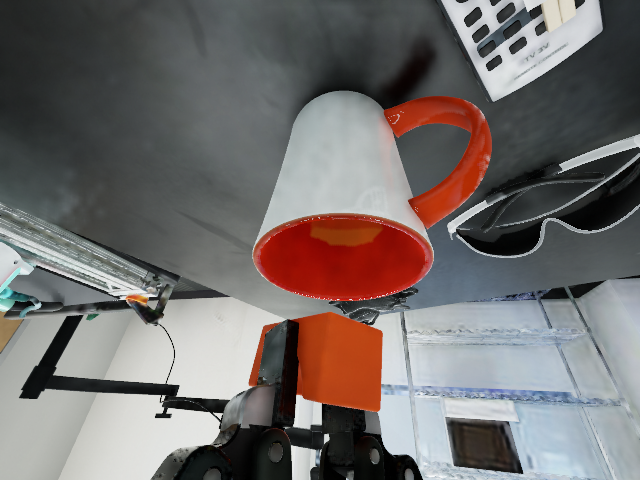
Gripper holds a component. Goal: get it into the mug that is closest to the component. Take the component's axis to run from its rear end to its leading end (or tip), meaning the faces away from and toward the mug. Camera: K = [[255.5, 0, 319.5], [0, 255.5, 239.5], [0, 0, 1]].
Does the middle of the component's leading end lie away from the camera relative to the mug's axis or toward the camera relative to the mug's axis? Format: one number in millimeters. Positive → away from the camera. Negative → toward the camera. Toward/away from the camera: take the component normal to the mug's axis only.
9.0

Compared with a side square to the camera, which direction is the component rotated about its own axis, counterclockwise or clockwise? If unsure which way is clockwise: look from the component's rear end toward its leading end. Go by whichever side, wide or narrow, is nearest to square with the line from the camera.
clockwise

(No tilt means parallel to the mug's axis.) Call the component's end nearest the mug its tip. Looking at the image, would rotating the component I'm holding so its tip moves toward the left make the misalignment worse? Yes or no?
No

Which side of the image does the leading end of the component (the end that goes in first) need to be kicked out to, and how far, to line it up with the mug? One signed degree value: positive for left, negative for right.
6°

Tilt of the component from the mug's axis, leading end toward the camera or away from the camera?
toward

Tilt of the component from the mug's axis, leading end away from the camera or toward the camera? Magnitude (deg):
3 deg toward

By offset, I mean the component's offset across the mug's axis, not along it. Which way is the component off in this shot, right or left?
It's off to the left.

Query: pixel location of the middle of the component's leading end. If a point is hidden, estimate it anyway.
[315, 327]

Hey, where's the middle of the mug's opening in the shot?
[340, 270]

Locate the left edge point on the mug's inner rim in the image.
[260, 267]

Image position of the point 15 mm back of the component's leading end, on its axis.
[310, 360]

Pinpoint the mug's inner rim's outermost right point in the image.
[422, 273]

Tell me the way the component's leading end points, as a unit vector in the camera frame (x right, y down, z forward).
[0.16, -0.85, 0.51]

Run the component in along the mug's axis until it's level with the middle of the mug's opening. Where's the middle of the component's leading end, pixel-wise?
[318, 277]

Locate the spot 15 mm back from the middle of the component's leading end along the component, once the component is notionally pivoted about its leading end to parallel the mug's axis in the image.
[314, 360]

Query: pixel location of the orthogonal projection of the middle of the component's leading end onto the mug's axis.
[340, 322]
